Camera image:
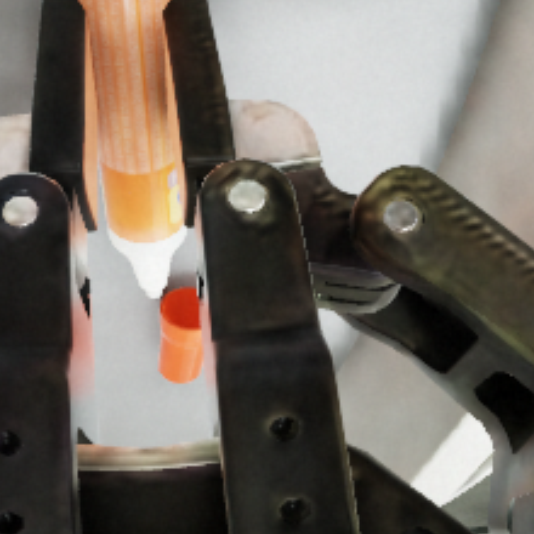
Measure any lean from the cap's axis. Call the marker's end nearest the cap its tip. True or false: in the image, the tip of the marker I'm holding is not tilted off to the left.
True
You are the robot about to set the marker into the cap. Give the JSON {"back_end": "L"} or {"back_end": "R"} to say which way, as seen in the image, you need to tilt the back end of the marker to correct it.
{"back_end": "R"}
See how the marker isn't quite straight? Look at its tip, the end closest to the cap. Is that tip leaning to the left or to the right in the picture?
Right
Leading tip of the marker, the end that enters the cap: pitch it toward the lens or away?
Toward the lens
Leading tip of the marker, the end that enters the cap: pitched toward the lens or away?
Away
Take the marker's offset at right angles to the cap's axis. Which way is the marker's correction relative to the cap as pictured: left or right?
Right
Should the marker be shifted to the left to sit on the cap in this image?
No
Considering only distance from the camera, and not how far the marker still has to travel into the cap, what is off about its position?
It is too close to the camera
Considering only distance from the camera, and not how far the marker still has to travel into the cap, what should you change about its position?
Move it farther from the camera
